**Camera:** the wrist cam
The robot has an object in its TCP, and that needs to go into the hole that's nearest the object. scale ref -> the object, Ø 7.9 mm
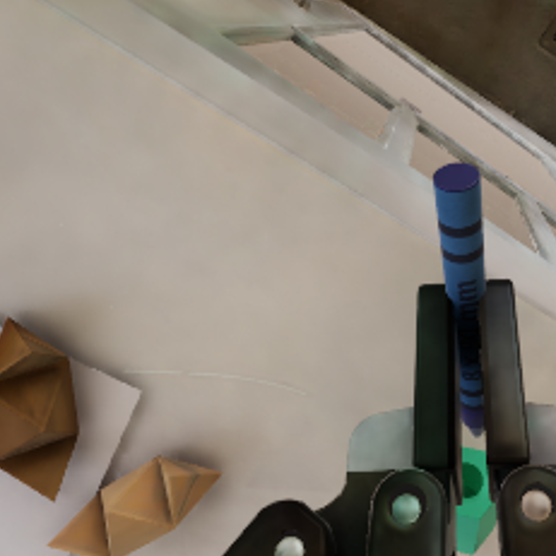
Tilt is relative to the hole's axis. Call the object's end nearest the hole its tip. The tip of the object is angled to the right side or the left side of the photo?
It is angled to the right side.
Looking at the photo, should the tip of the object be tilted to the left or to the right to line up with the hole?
To the left.
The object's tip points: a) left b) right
b
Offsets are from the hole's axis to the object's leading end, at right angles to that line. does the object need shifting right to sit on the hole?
no
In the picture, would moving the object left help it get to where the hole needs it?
Yes
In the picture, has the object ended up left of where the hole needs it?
No
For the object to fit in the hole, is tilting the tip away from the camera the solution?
Yes
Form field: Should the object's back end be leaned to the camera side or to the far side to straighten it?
The back end should be leaned 5° to the camera side.
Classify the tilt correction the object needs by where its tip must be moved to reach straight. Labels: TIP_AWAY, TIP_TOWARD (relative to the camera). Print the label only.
TIP_AWAY
